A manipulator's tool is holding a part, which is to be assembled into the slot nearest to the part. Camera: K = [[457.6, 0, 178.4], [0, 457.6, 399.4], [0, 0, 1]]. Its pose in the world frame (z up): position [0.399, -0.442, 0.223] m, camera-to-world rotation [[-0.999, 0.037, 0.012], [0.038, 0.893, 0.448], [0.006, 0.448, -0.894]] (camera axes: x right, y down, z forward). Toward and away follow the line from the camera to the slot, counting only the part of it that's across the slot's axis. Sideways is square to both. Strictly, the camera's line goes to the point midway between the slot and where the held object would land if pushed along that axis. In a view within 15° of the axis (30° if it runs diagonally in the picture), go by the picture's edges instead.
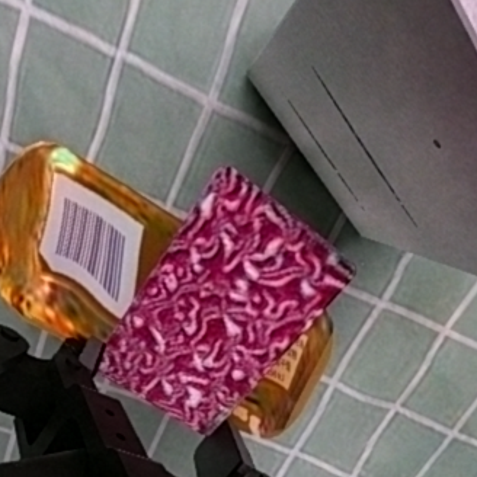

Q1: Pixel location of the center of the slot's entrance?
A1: [366, 151]

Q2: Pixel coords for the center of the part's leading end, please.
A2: [295, 216]

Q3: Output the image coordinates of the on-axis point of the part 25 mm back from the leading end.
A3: [246, 281]

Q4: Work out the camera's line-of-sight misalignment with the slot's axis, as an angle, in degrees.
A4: 74

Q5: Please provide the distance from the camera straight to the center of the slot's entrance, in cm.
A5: 16.2 cm

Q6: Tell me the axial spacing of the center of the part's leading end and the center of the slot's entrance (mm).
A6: 25.7

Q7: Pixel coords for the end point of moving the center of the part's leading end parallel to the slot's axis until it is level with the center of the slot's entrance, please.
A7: [365, 153]

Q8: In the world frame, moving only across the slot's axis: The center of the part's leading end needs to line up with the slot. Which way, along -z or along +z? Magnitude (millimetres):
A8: 1.8 mm +z

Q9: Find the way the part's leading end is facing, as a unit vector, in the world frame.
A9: [-0.58, -0.80, 0.12]

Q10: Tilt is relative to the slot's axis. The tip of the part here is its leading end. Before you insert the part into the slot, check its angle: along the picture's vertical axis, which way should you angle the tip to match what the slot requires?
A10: Down

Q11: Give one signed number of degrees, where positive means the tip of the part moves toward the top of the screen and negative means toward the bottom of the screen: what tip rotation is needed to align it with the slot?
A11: -11

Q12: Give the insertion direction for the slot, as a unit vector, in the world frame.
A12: [-0.76, -0.65, 0.00]

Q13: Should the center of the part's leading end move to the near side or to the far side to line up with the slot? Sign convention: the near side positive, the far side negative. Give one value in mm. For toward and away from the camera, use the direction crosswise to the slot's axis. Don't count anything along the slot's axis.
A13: 1.9

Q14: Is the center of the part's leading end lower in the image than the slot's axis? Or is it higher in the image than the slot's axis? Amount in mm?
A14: 0.3 mm lower

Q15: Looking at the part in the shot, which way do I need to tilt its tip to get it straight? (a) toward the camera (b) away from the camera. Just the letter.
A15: b

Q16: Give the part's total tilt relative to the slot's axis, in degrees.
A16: 15
